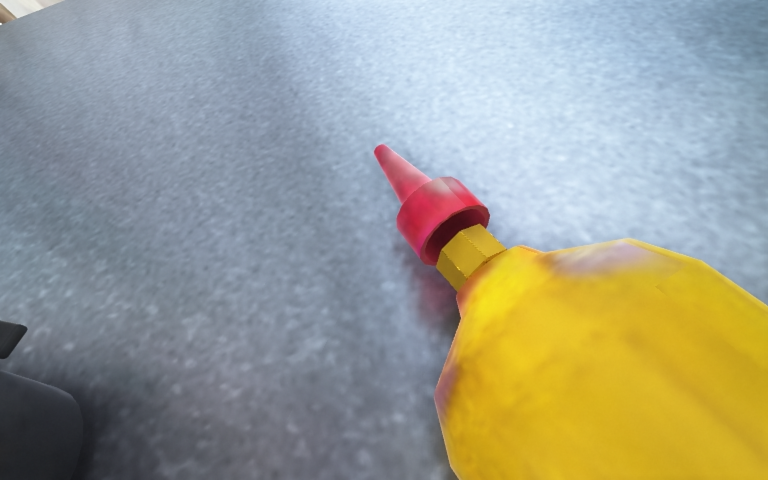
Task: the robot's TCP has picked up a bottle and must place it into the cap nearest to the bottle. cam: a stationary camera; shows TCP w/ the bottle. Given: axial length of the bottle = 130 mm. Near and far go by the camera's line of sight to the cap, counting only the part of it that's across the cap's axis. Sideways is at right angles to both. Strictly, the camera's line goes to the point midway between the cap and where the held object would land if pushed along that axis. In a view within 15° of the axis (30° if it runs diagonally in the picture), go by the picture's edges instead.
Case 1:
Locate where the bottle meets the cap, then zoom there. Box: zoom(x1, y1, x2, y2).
zoom(360, 150, 690, 480)
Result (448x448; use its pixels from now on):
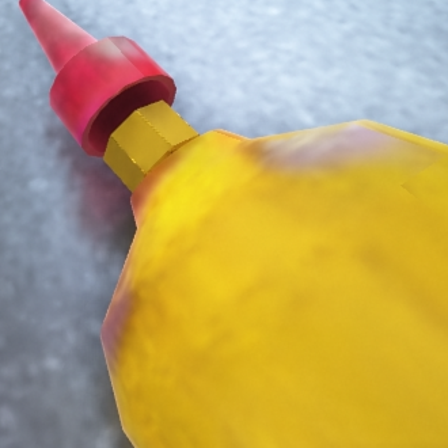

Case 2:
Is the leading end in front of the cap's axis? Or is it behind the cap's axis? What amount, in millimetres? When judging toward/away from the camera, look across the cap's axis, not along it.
Behind, 2 mm

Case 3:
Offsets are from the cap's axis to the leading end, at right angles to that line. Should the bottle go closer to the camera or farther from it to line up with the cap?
Closer

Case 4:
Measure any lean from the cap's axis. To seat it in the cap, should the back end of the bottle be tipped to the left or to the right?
left

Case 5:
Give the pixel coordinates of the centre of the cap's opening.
[129, 117]

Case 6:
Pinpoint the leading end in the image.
[138, 134]

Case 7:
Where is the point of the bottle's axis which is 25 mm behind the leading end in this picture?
[244, 244]

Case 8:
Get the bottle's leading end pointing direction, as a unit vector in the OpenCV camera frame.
[-0.52, -0.64, 0.57]

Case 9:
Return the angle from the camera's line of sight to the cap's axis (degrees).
61 degrees

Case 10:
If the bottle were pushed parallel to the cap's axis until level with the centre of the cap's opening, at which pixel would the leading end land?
[129, 123]

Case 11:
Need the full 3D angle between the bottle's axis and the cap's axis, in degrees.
4 degrees
